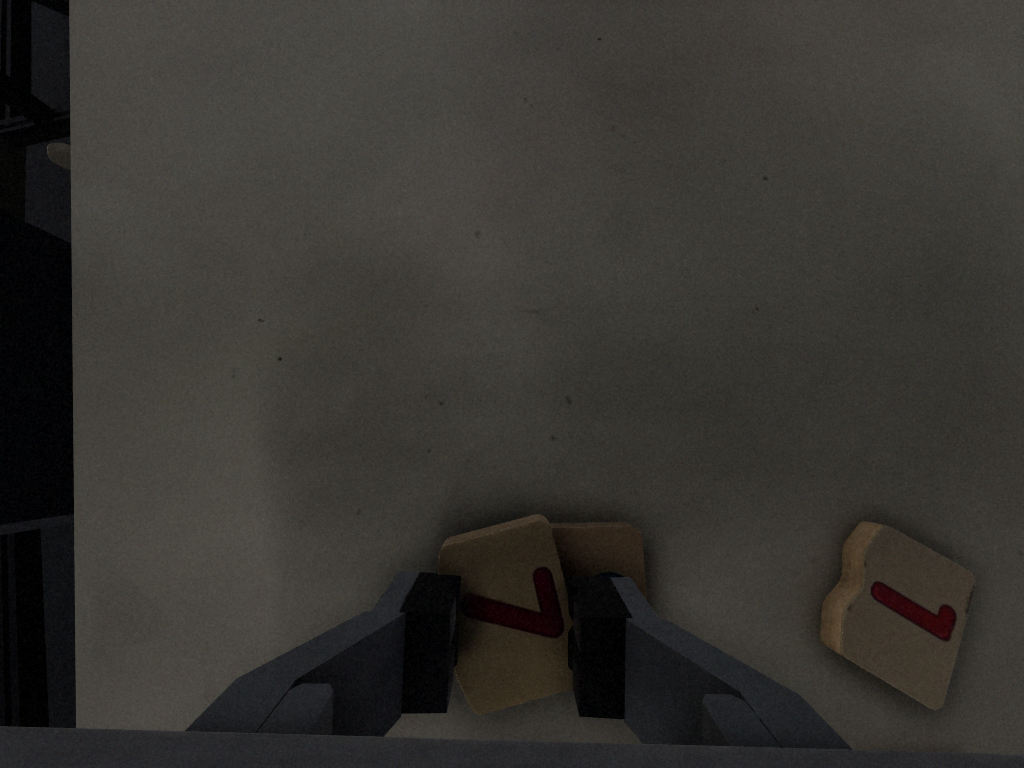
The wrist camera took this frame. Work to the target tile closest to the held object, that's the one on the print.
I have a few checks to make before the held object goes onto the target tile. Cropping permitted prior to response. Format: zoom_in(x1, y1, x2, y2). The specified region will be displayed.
zoom_in(230, 288, 710, 768)
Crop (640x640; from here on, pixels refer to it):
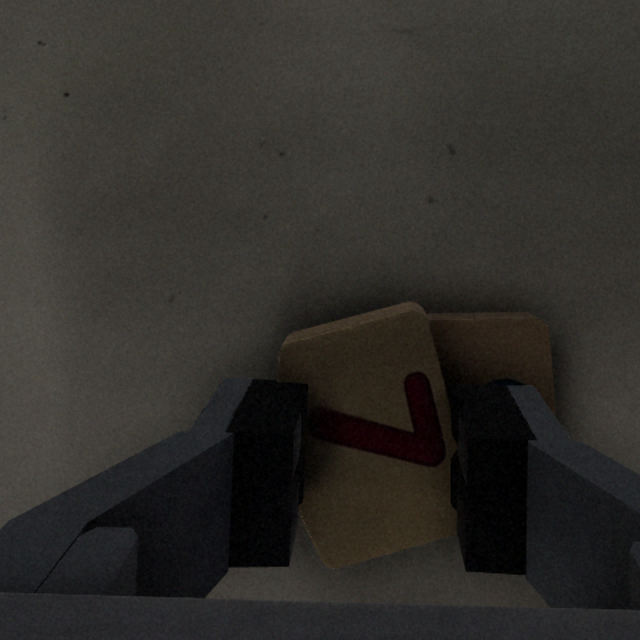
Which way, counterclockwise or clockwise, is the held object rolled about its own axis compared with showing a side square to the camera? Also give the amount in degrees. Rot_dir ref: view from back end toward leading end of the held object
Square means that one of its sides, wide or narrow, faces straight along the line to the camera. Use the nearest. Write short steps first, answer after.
Across its leading end, its midline runs from (293, 439) to (446, 397)
Square to the camera, that would run from (291, 417) to (449, 419)
So it's rolled about 15° counterclockwise
Final answer: Counterclockwise, 15°
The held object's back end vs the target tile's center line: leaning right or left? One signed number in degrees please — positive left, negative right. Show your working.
Leading end at (370, 418)
10 mm back along its center line: (370, 452)
If it were straight, that would be at (371, 447)
The difference has a component of 2.7 px left
At about 6.52 px/mm, that's 2.7 / 6.52 = 0.4 mm
Its back end leans asin(0.4 / 10) = 2° that way, so its leading end points right
Final answer: 2
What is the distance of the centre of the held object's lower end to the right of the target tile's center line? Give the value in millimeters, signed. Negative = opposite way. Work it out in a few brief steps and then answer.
Leading end at (370, 418), target tile at (483, 419)
Gap along the axis ≈ 4.2 mm
Pushed straight on, it lands at (370, 408)
Its miss has a component of 104.5 px left
Scale that way ≈ 5.36 px/mm
Offset = 104.5 / 5.36 = 19.5 mm
Final answer: -19.5
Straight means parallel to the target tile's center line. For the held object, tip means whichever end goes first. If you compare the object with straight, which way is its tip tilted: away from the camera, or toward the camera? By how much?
Toward the camera, 4 degrees
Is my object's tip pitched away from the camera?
No.
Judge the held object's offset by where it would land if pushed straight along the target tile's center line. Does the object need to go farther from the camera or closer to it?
Farther from the camera, by 8.4 mm.
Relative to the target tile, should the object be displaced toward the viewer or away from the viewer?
Away from the viewer
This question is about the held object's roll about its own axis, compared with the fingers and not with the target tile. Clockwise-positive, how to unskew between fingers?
+16°
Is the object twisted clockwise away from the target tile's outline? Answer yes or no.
No
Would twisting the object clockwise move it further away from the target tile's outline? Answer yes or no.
No
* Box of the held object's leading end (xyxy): [271, 297, 473, 546]
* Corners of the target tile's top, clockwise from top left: (405, 319), (549, 317), (566, 528), (410, 532)
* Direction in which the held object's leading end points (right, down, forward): [0.00, 0.12, 0.99]
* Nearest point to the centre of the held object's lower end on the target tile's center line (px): (489, 430)
